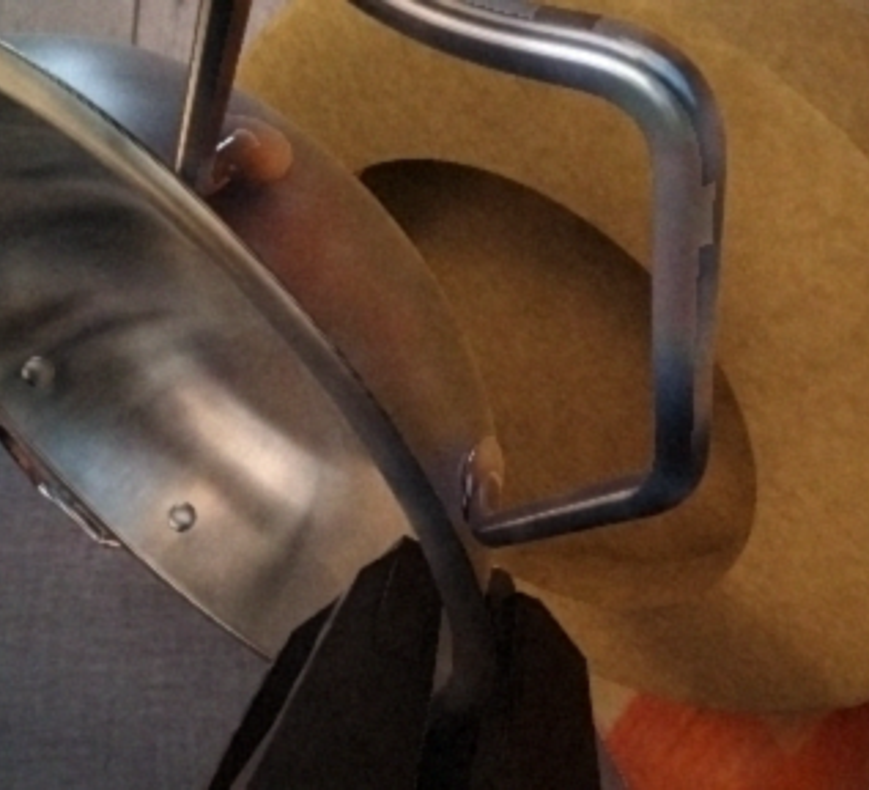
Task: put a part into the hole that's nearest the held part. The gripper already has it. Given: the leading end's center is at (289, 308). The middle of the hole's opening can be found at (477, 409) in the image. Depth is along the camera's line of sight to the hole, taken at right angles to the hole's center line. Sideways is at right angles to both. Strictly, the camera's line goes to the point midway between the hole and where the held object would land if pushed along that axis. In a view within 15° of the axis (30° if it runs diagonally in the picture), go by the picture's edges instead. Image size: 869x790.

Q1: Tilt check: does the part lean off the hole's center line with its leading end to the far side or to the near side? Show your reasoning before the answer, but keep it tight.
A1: Leading end at (289, 308)
30 mm back along its center line: (128, 447)
If it were straight, that would be at (113, 434)
The difference has a component of 2.5 px to the near side
At about 2.17 px/mm, that's 2.5 / 2.17 = 1.2 mm
Its tail end leans asin(1.2 / 30) = 2° that way, so its leading end points to the far side
Final answer: Far side
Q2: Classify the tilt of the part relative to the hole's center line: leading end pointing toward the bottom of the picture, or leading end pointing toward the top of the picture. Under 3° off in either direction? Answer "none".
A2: Up
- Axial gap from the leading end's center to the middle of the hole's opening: 16.5 mm
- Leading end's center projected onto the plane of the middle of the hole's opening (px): (367, 252)
